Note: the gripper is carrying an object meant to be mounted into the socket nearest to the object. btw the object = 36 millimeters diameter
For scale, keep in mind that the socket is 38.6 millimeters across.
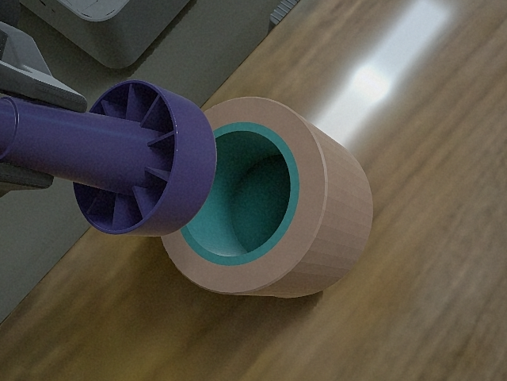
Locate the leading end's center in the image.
(167, 166)

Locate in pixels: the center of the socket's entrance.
(233, 192)

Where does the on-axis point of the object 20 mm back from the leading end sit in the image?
(103, 152)

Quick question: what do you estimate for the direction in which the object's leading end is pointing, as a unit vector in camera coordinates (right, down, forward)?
[0.58, 0.13, 0.80]

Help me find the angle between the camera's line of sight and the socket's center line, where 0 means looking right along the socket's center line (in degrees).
34

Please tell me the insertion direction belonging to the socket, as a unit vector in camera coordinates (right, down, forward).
[0.49, 0.18, 0.85]

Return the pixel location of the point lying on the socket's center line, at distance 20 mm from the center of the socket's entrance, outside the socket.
(194, 178)

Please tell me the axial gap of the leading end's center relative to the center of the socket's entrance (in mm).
32

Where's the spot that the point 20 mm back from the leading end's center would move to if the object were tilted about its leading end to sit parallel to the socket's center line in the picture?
(110, 146)

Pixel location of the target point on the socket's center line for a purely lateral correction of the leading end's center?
(167, 169)

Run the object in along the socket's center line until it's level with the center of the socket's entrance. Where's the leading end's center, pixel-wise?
(233, 190)

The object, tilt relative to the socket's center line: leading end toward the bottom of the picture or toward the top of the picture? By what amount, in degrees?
5° up

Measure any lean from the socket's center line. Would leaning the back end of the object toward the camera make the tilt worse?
No

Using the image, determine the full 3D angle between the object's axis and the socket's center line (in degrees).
7
